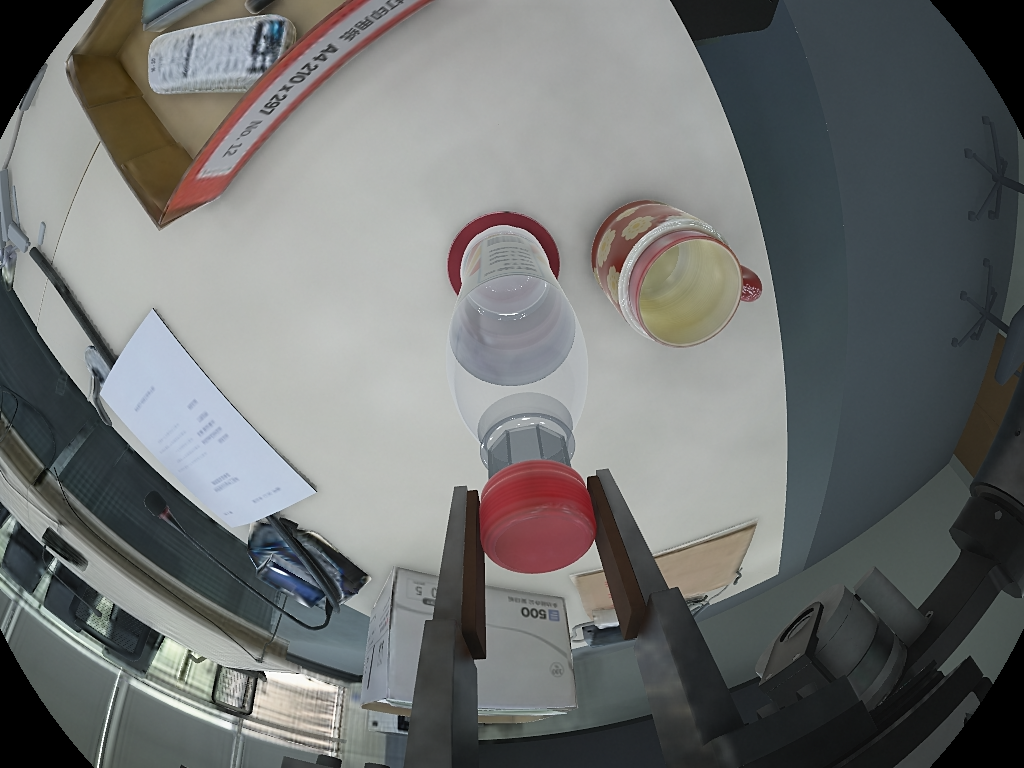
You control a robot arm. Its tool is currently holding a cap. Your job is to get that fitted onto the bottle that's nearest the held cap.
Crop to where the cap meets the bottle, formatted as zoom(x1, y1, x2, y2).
zoom(430, 430, 600, 600)
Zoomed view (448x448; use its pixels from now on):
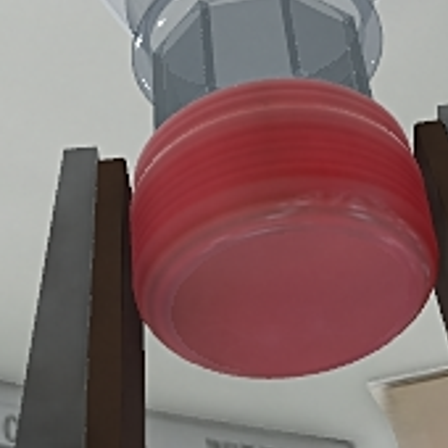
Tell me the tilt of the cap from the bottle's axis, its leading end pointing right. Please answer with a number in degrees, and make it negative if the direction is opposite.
-1
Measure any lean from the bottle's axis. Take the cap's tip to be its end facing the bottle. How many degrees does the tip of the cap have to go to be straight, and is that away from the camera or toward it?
6°, toward the camera
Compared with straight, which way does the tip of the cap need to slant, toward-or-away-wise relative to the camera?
Toward the camera
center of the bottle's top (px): (270, 149)
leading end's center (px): (273, 181)
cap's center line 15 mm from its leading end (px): (288, 283)
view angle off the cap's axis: 46°
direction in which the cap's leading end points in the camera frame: [-0.06, -0.48, 0.87]
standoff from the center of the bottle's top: 4.3 mm
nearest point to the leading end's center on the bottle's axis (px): (274, 178)
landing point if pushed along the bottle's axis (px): (270, 152)
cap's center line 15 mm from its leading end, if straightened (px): (287, 292)
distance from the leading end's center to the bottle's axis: 0.6 mm
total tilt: 6°
